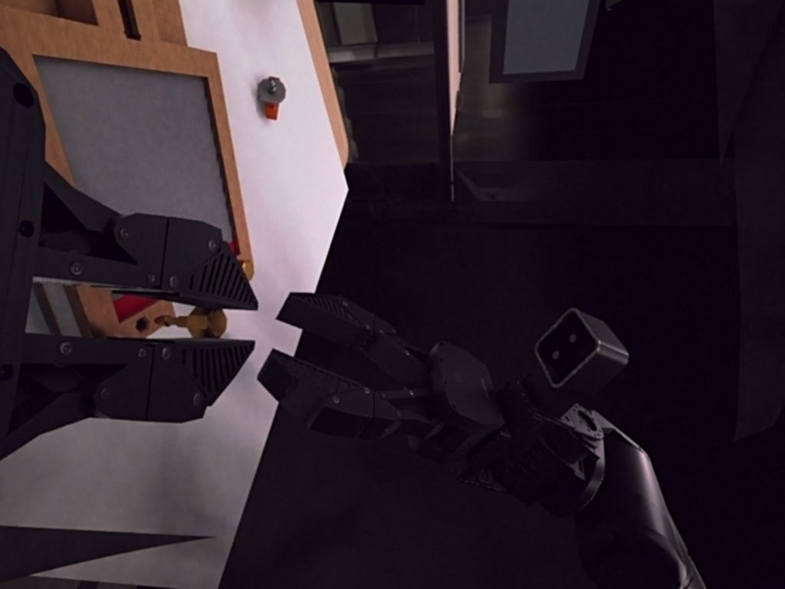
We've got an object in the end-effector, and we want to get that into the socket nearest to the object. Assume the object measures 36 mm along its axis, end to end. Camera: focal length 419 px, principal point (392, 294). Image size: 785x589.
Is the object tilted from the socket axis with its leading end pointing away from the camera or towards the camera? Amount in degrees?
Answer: away, 1°

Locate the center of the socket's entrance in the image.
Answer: (142, 325)

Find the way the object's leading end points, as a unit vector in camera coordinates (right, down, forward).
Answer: [-0.98, -0.03, 0.21]

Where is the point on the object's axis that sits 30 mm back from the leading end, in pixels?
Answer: (207, 322)

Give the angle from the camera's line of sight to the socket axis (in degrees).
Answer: 48°

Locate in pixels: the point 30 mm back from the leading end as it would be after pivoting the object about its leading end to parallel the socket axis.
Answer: (207, 324)

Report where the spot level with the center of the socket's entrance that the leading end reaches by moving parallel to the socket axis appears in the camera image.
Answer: (132, 319)

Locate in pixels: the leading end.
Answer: (155, 320)

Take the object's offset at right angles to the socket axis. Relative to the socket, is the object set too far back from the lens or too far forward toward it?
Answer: Too far forward toward the lens, 7.2 mm.

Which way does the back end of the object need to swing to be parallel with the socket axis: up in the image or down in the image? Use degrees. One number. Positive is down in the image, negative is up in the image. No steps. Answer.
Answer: 1
